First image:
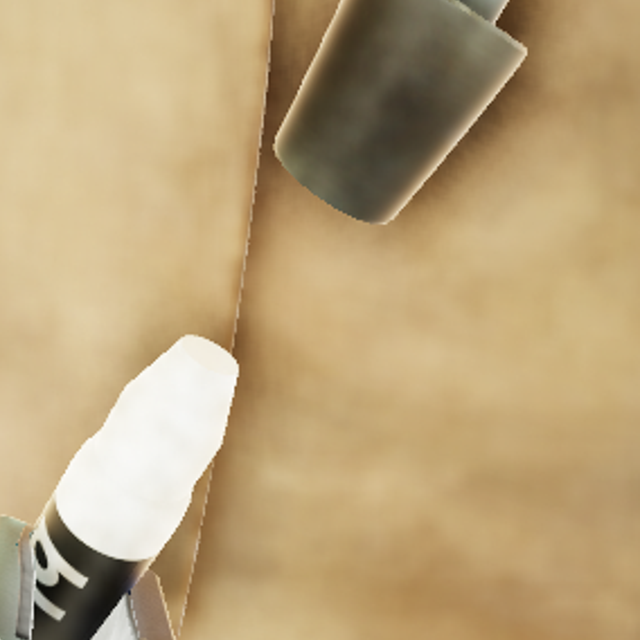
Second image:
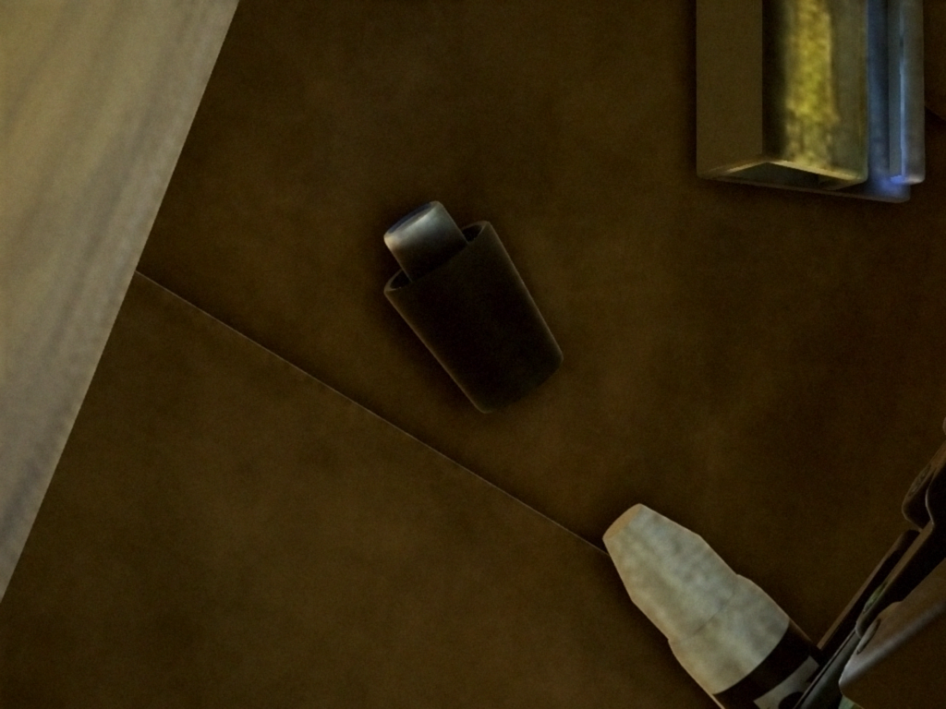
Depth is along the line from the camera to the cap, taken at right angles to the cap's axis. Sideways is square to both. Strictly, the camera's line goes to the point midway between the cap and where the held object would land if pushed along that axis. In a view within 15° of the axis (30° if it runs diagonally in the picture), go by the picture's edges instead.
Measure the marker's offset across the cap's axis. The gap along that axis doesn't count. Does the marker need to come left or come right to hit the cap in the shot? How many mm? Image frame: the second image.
Left, 1 mm
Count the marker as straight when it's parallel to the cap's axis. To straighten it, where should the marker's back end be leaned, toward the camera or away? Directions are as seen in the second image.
It should be leaned away from the camera.
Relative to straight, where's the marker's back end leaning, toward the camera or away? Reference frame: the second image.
It's leaning toward the camera.
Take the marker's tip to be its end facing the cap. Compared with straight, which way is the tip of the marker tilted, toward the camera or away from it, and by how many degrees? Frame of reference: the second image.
Away from the camera, 5.4°
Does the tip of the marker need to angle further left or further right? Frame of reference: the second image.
Further right
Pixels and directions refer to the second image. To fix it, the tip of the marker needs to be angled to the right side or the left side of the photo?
It needs to be angled to the right side.
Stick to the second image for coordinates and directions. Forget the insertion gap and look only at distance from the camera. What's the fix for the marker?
Move it away from the camera.
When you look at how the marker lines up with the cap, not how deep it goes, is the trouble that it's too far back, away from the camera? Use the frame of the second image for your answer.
No
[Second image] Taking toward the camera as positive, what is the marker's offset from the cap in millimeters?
2 mm
